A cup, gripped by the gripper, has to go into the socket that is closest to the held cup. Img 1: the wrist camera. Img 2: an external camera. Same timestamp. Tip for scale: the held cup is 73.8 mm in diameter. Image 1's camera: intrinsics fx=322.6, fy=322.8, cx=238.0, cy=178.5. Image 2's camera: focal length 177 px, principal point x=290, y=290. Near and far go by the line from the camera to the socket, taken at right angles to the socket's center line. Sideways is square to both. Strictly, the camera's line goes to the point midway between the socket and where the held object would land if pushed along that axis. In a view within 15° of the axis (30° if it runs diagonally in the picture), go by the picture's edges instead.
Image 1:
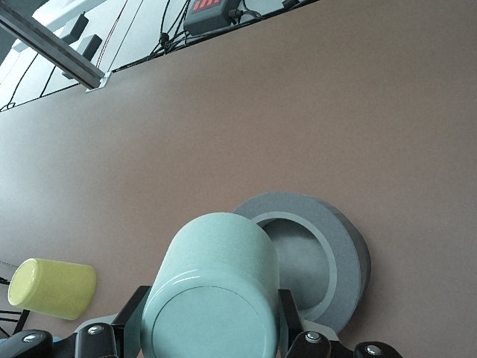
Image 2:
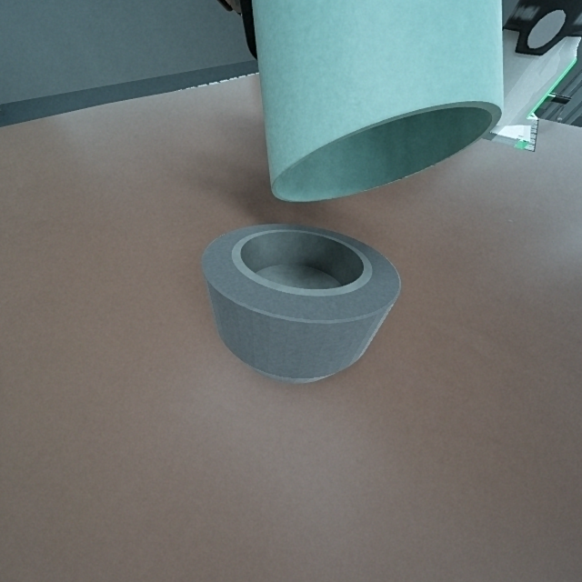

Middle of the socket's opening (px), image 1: x=278, y=268
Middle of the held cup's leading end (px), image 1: x=222, y=268
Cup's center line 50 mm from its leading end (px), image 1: x=215, y=305
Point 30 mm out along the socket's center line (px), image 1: x=262, y=275
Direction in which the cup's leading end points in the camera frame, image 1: [0.02, -0.09, 1.00]
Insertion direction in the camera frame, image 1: [0.45, 0.09, 0.89]
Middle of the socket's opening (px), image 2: x=302, y=253
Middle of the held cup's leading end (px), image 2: x=361, y=174
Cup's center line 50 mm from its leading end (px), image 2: x=349, y=6
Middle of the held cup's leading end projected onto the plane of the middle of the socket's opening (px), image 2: x=334, y=268
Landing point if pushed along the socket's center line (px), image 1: x=250, y=259
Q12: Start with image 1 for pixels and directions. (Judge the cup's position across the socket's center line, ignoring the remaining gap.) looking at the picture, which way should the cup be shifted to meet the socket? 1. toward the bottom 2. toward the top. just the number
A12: 1
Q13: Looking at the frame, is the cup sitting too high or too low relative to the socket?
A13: Too high
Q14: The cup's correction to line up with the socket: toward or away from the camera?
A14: Toward
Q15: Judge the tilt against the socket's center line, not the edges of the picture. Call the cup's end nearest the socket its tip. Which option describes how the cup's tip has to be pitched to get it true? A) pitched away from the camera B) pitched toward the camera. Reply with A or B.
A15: B
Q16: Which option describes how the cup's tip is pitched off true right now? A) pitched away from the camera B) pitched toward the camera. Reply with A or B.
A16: A
